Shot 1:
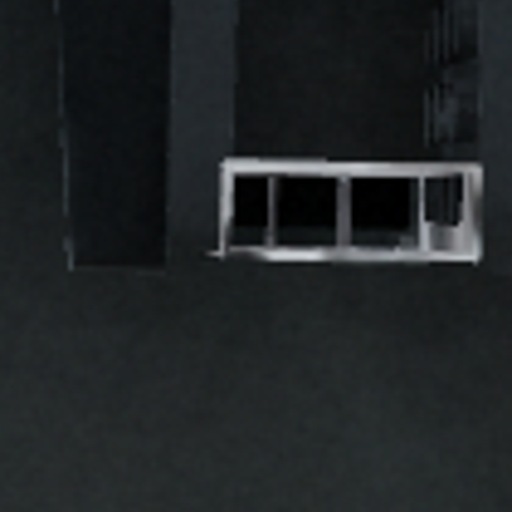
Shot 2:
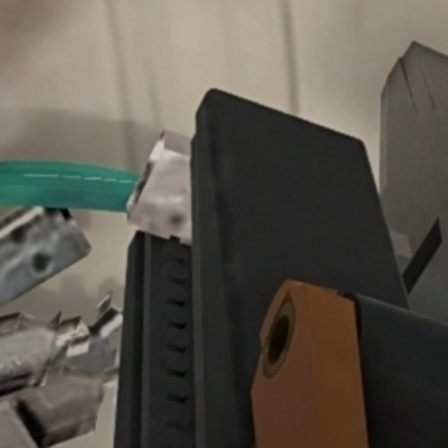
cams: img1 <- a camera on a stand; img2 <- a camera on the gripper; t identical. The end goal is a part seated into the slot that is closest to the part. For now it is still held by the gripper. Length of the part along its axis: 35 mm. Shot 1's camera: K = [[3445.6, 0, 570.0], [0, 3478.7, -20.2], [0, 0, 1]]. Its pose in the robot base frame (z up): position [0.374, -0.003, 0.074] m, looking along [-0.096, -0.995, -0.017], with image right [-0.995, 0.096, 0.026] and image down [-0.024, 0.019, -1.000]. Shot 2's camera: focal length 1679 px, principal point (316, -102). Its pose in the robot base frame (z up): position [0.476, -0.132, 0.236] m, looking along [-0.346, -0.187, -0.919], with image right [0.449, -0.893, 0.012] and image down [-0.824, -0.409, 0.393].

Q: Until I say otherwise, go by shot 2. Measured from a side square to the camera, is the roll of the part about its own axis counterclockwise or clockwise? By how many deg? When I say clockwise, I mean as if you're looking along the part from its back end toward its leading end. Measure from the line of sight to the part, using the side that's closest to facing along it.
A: Clockwise, 33 degrees

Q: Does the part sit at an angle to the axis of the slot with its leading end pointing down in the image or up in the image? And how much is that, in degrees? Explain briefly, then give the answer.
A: Leading end at (401, 258)
30 mm back along its center line: (183, 188)
If it were straight, that would be at (188, 169)
The difference has a component of 19.8 px down in the image
At about 8.23 px/mm, that's 19.8 / 8.23 = 2.4 mm
Its back end leans asin(2.4 / 30) = 5° that way, so its leading end points up in the image
Final answer: Up, 5 degrees

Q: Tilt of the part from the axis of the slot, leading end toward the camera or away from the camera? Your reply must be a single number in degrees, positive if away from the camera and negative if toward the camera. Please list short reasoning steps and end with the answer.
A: Leading end at (401, 258)
30 mm back along its center line: (183, 188)
If it were straight, that would be at (188, 169)
The difference has a component of 2.5 px toward the camera
At about 1.48 px/mm, that's 2.5 / 1.48 = 1.7 mm
Its back end leans asin(1.7 / 30) = 3° that way, so its leading end points away from the camera
Final answer: 3

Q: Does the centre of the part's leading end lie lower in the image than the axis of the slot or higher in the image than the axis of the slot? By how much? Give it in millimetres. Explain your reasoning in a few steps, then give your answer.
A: Leading end at (401, 258), slot at (415, 268)
Gap along the axis ≈ 2.3 mm
Pushed straight in, it lands at (417, 264)
Its miss has a component of 3.7 px up in the image
Scale that way ≈ 7.95 px/mm
Offset = 3.7 / 7.95 = 0.5 mm
Final answer: Higher, 0.5 mm
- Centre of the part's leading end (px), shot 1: (306, 215)
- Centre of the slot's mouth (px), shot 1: (315, 211)
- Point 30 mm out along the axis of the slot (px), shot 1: (328, 264)
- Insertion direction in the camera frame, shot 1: [-0.10, -0.02, 1.00]
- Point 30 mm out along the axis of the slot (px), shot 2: (203, 179)
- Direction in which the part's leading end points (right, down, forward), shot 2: [0.91, 0.34, 0.25]
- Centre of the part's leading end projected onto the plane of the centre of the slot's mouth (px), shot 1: (305, 211)
